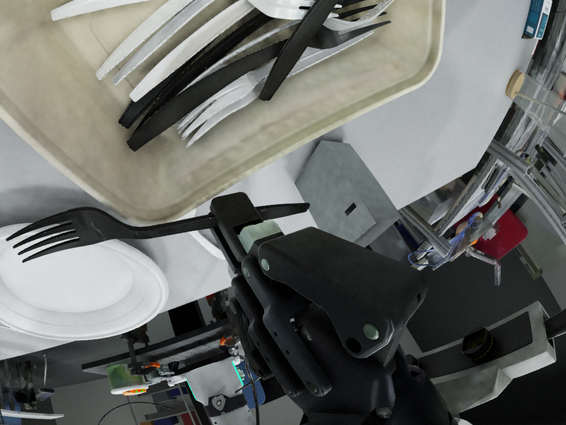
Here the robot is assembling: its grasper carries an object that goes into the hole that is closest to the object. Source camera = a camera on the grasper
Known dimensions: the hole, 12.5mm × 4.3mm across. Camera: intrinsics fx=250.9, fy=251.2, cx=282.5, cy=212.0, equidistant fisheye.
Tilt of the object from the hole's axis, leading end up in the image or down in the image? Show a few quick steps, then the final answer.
Leading end at [308, 207]
50 mm back along its center line: [240, 218]
If it were straight, that would be at [239, 214]
The difference has a component of 3.3 px down in the image
At about 1.76 px/mm, that's 3.3 / 1.76 = 1.9 mm
Its back end leans asin(1.9 / 50) = 2° that way, so its leading end points up in the image
Answer: Up
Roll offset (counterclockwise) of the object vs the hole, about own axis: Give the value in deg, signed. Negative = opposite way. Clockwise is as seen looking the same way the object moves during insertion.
+6
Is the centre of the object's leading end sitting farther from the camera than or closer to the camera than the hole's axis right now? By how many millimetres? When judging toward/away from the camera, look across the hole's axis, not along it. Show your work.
Leading end at [308, 207], hole at [350, 209]
Gap along the axis ≈ 35.0 mm
Pushed straight in, it lands at [344, 203]
Its miss has a component of 5.6 px farther from the camera
Scale that way ≈ 0.97 px/mm
Offset = 5.6 / 0.97 = 5.8 mm
Answer: Farther, 5.8 mm
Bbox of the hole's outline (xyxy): [344, 202, 356, 216]
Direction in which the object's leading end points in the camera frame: [0.83, -0.14, 0.54]
